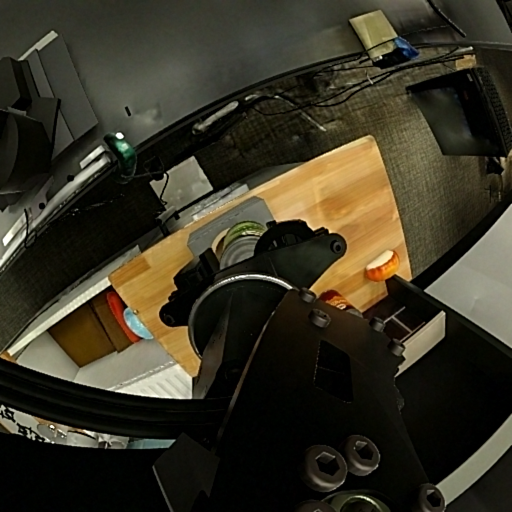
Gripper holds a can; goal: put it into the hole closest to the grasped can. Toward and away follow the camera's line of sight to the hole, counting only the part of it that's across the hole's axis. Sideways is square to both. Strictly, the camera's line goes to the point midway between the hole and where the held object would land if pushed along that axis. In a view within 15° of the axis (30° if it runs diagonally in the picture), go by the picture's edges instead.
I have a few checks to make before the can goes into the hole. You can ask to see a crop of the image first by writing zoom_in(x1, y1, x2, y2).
zoom_in(190, 170, 320, 300)
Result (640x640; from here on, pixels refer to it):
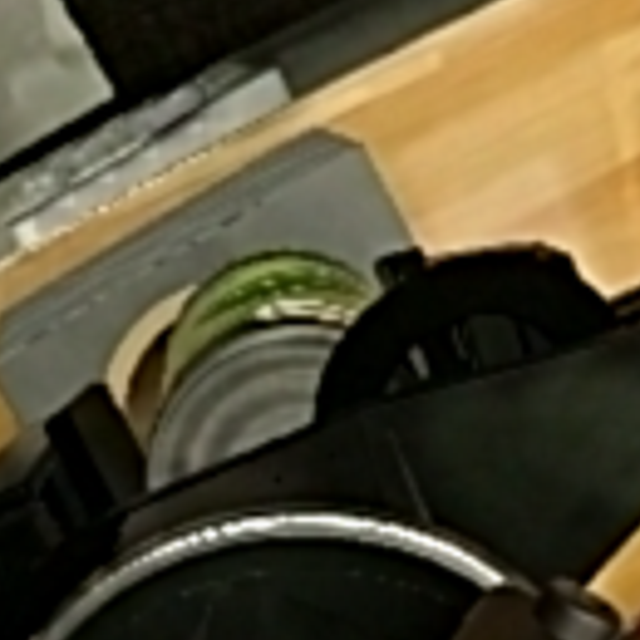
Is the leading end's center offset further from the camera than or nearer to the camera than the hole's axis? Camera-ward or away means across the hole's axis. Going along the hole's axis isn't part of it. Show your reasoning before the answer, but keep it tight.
Leading end at (284, 361), hole at (236, 410)
Gap along the axis ≈ 16.3 mm
Pushed straight in, it lands at (271, 340)
Its miss has a component of 45.1 px nearer to the camera
Scale that way ≈ 4.8 px/mm
Offset = 45.1 / 4.8 = 9.4 mm
Answer: Nearer
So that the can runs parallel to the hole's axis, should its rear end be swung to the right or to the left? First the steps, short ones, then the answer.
Leading end at (284, 361)
30 mm back along its center line: (291, 412)
If it were straight, that would be at (315, 408)
The difference has a component of 22.4 px to the left
At about 6.18 px/mm, that's 22.4 / 6.18 = 3.6 mm
Its rear end leans asin(3.6 / 30) = 7° that way, so its leading end points to the right
Answer: Right
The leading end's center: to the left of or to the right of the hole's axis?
Right
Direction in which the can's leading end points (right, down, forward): [-0.07, -0.32, 0.94]
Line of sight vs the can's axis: 16°
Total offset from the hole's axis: 15.7 mm
